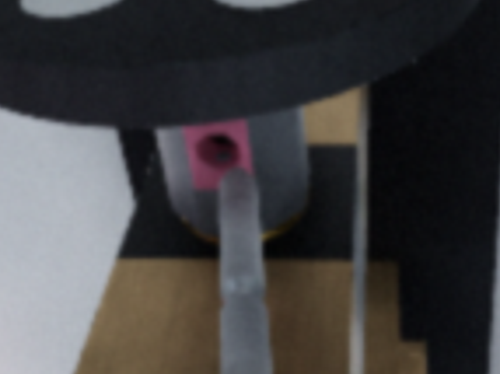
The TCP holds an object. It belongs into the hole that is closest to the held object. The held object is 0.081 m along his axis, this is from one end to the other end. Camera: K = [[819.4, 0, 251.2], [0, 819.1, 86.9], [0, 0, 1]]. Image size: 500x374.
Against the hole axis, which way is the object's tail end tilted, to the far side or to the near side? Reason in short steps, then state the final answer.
Leading end at (237, 174)
30 mm back along its center line: (242, 291)
If it were straight, that would be at (206, 313)
The difference has a component of 26.4 px to the near side
At about 4.99 px/mm, that's 26.4 / 4.99 = 5.3 mm
Its tail end leans asin(5.3 / 30) = 10° that way, so its leading end points to the far side
=> near side
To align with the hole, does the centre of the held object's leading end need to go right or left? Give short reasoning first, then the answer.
Leading end at (237, 174), hole at (218, 152)
Gap along the axis ≈ 4.7 mm
Pushed straight in, it lands at (241, 156)
Its miss has a component of 22.8 px right
Scale that way ≈ 5.81 px/mm
Offset = 22.8 / 5.81 = 3.9 mm
=> left
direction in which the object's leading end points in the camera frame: [-0.04, -0.43, 0.90]
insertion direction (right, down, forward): [0.13, -0.55, 0.83]
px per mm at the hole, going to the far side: 4.5
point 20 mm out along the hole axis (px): (197, 234)
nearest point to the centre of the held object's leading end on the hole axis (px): (214, 170)
